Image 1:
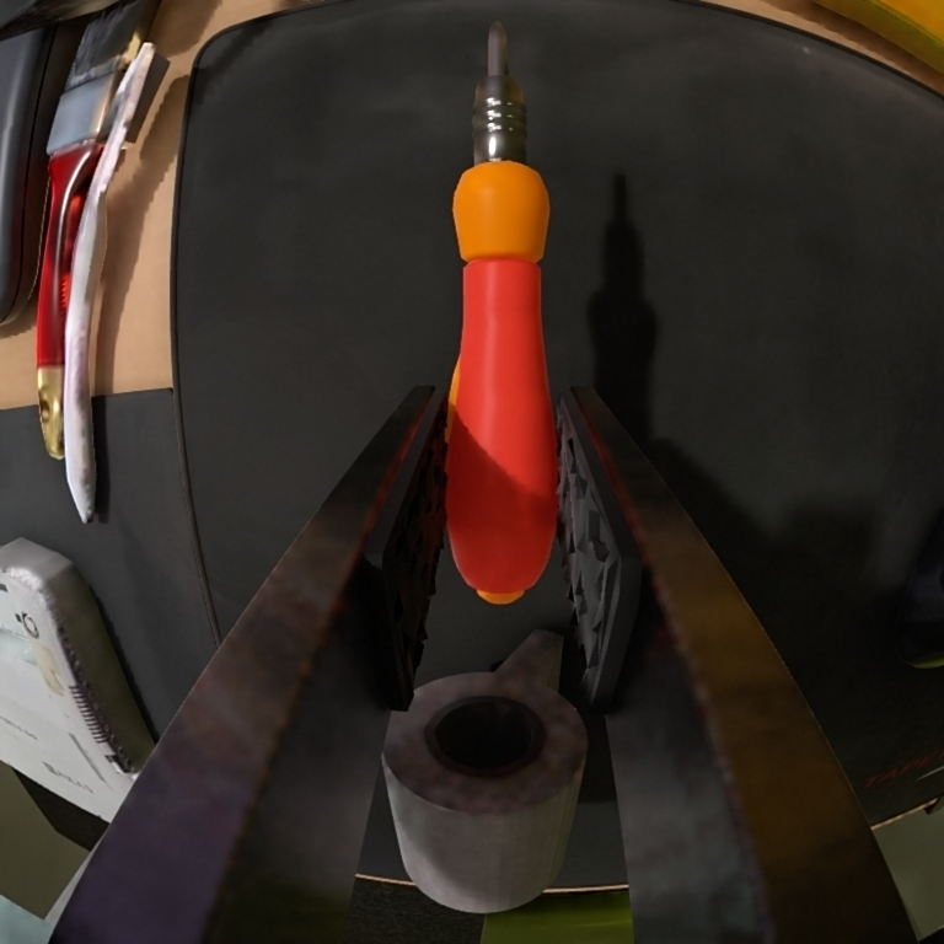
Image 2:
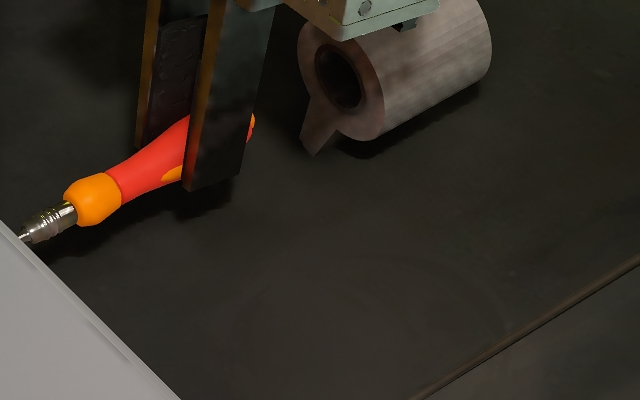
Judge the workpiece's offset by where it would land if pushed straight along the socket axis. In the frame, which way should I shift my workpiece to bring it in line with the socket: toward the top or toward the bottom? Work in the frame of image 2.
bottom
